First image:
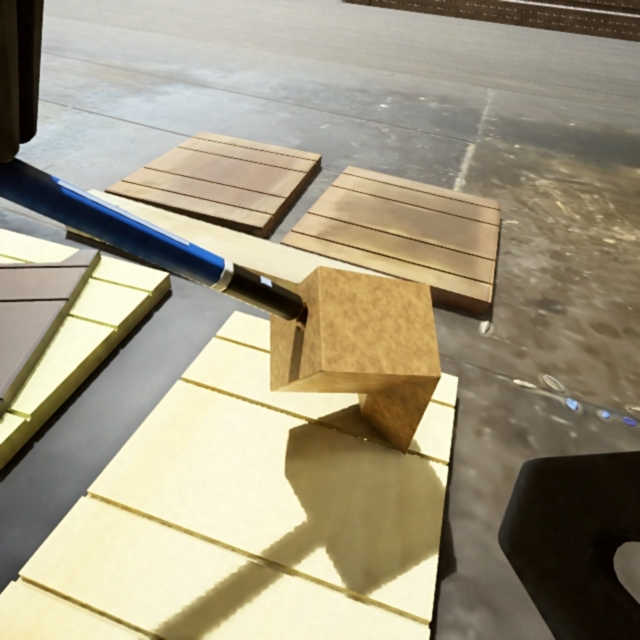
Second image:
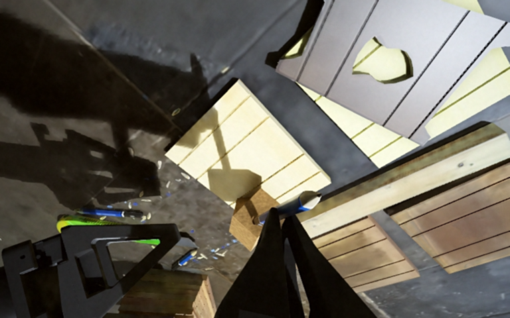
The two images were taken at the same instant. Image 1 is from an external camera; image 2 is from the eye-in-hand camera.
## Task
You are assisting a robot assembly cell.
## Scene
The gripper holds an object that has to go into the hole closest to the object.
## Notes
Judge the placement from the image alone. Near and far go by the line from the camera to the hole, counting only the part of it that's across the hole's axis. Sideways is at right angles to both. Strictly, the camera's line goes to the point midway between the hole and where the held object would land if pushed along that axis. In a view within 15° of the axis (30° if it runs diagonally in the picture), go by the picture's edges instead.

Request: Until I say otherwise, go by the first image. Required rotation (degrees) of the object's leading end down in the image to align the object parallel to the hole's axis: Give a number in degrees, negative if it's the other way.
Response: -16

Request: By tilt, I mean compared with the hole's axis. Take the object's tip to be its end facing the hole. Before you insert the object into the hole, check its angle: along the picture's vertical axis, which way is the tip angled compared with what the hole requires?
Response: Down

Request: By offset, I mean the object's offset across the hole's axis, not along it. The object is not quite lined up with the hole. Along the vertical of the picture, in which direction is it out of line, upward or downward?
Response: Upward

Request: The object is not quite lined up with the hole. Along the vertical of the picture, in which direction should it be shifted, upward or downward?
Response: Downward

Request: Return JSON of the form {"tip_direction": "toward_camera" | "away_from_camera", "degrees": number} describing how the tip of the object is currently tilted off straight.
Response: {"tip_direction": "away_from_camera", "degrees": 8}

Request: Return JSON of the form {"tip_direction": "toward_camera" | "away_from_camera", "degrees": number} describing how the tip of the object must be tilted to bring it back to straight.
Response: {"tip_direction": "toward_camera", "degrees": 8}
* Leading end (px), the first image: (298, 310)
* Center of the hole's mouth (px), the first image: (301, 316)
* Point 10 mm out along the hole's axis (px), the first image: (268, 313)
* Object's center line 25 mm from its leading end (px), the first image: (219, 274)
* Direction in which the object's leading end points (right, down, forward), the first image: [0.77, 0.35, 0.54]
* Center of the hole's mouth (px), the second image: (256, 220)
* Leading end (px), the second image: (257, 221)
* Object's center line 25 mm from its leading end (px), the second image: (263, 218)
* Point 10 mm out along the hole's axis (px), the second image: (258, 215)
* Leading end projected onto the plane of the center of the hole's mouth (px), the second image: (257, 221)
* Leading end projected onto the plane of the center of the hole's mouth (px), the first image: (301, 310)

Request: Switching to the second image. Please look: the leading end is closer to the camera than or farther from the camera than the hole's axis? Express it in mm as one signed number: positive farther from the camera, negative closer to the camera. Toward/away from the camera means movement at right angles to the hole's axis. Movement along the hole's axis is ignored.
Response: -1

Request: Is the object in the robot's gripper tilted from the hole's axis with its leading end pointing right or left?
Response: Left

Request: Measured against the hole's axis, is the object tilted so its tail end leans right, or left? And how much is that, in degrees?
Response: 7° right
